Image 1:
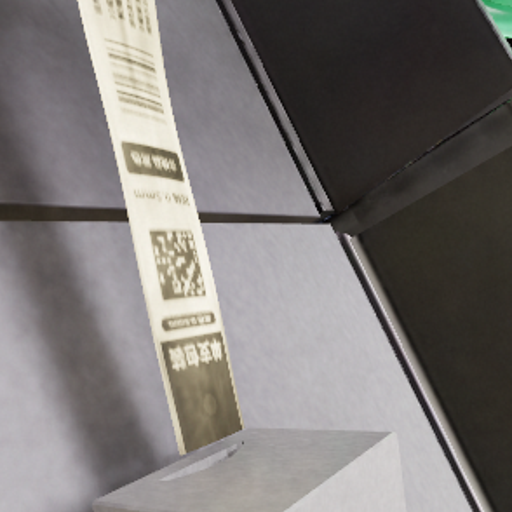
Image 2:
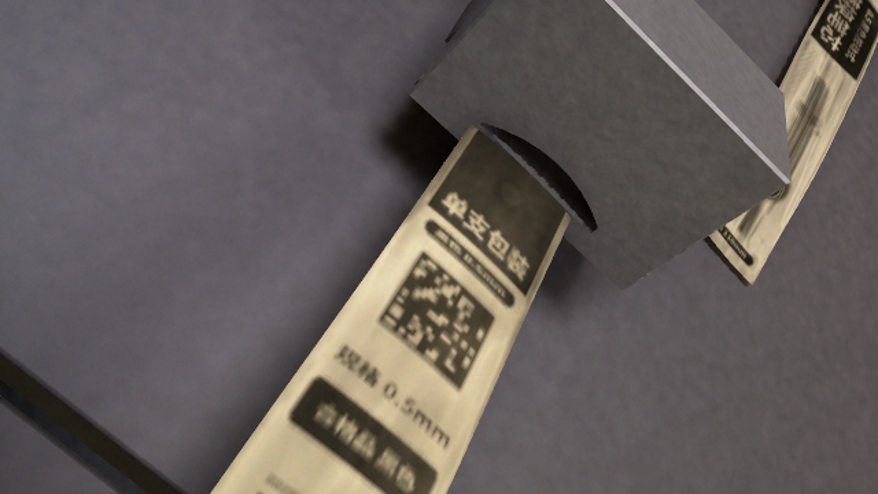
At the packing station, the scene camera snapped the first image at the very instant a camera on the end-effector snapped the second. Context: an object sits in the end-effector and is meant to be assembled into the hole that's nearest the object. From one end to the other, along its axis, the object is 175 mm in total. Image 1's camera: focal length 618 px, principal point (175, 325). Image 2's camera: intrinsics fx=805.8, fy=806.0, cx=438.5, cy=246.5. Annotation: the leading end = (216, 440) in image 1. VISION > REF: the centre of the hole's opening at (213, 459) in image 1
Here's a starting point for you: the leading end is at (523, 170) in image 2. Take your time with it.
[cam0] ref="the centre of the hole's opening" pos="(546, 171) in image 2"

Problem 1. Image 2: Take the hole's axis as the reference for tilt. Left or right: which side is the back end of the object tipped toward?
Left

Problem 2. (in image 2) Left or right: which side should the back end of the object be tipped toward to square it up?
Right

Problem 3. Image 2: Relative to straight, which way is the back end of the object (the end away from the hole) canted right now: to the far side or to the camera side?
Far side

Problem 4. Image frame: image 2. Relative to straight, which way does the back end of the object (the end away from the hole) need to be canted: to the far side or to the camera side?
Camera side

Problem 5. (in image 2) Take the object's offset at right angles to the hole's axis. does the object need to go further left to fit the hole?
no

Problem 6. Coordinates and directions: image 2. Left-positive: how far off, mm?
4.2 mm

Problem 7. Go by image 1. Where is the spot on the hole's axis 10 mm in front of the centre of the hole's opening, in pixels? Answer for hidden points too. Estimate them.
(207, 416)

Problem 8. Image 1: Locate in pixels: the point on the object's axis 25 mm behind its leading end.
(194, 335)

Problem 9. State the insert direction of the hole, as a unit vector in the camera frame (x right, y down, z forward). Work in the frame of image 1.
[0.13, 0.99, 0.04]

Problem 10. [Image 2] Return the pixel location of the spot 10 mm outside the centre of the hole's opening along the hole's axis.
(536, 198)

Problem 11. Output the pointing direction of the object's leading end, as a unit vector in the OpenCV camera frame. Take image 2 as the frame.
[0.37, -0.60, 0.71]

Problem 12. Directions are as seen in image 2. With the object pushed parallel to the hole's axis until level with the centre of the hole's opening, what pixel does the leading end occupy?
(527, 162)

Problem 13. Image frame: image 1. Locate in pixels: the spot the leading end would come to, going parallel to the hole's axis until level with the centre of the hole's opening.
(218, 454)
